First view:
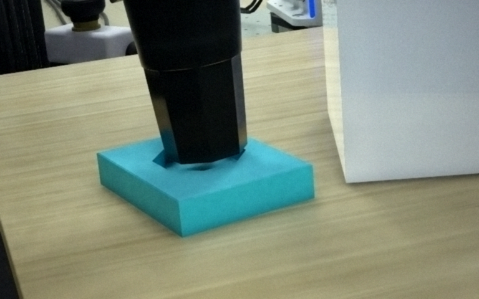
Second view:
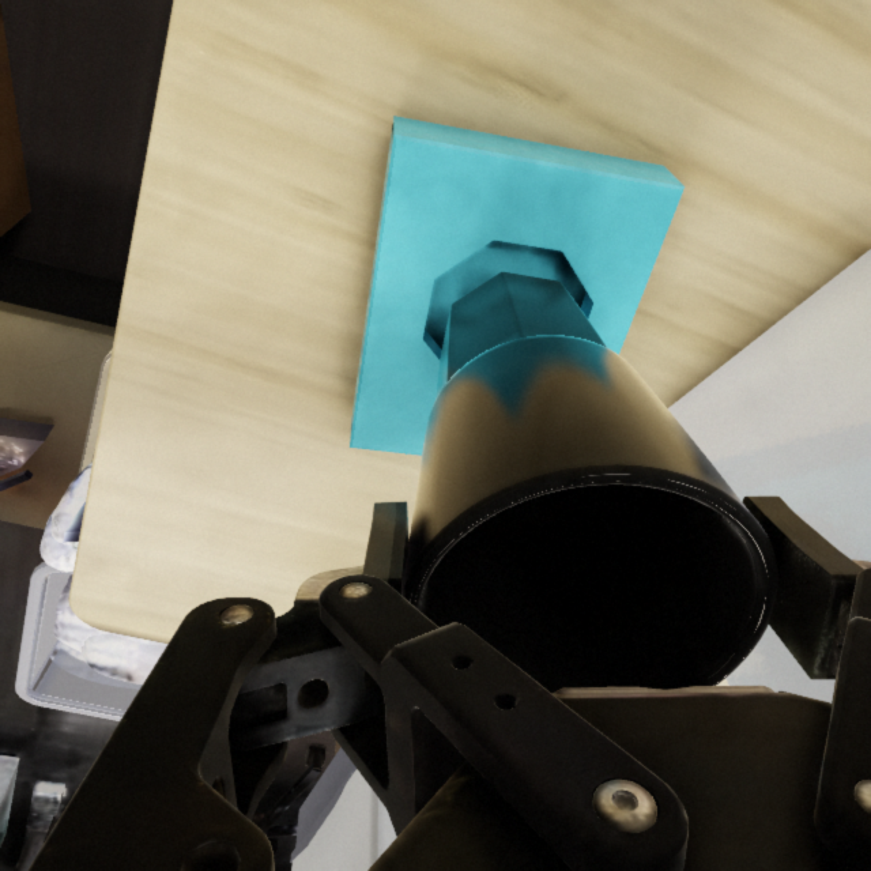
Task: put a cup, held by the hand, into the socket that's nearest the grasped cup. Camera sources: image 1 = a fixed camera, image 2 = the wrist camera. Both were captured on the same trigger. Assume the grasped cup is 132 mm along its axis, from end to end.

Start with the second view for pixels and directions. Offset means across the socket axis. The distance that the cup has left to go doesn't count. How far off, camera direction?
6.7 mm too far from the camera.

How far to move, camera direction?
6.7 mm toward the camera.

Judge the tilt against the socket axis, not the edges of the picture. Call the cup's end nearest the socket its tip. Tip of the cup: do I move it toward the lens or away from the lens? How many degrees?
Toward the lens, 4°

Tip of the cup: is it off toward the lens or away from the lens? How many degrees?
Away from the lens, 4°

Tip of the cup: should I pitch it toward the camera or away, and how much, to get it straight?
Toward, 4°
